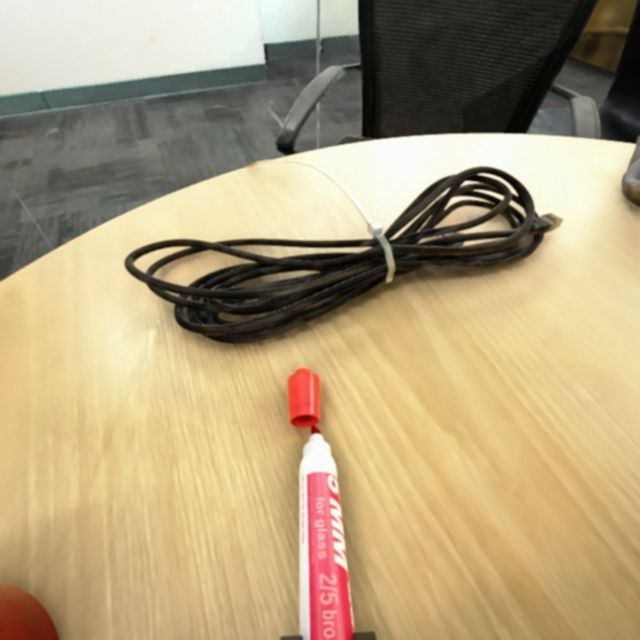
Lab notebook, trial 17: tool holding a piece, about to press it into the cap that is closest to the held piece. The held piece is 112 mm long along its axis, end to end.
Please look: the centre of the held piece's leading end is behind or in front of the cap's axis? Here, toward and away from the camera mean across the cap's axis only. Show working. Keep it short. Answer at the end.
Leading end at (314, 427), cap at (304, 421)
Gap along the axis ≈ 1.9 mm
Pushed straight in, it lands at (314, 423)
Its miss has a component of 2.8 px away from the viewer
Scale that way ≈ 0.92 px/mm
Offset = 2.8 / 0.92 = 3.0 mm
=> behind
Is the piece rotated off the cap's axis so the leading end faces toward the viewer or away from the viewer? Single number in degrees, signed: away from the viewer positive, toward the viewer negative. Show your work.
If it were straight, the piece would be seen about 64° from end-on
It's seen about 49° from end-on
Its rear end leans 64 - 49 = 15° toward the viewer, so its leading end points away from the viewer
=> 15
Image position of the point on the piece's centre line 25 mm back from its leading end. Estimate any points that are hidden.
(316, 471)
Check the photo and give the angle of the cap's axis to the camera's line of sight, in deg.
64°
